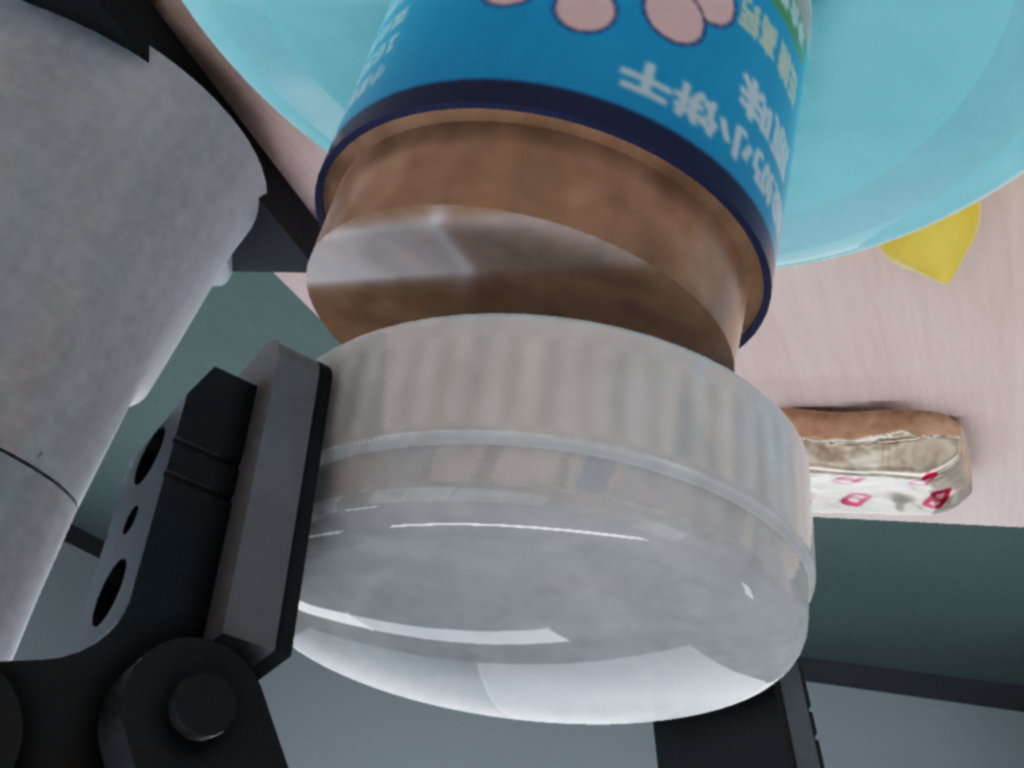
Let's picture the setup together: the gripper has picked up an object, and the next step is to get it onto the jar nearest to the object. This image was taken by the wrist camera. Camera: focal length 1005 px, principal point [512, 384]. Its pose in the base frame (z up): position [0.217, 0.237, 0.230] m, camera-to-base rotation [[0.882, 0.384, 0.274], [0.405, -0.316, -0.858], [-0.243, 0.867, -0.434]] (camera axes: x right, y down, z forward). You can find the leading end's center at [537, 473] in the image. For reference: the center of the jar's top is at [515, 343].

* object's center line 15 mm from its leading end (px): [526, 577]
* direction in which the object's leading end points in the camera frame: [0.11, -0.82, 0.56]

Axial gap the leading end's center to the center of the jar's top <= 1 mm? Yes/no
no
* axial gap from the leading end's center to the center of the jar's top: 0.0185 m
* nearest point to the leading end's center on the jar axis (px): [481, 459]
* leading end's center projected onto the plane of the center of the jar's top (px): [568, 355]
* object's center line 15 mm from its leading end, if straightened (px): [510, 579]

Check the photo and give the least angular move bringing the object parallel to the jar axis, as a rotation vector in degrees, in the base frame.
[10, -4, 0]

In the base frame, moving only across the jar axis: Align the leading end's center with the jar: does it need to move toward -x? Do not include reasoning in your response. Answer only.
yes

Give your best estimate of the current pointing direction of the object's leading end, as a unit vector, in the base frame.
[-0.07, -0.17, -0.98]

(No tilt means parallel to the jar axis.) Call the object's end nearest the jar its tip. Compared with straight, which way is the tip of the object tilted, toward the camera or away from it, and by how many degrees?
Away from the camera, 8°

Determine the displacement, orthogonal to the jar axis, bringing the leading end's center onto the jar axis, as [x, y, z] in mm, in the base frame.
[-7.1, -3.1, 0.0]

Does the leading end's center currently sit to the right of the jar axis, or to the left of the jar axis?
right
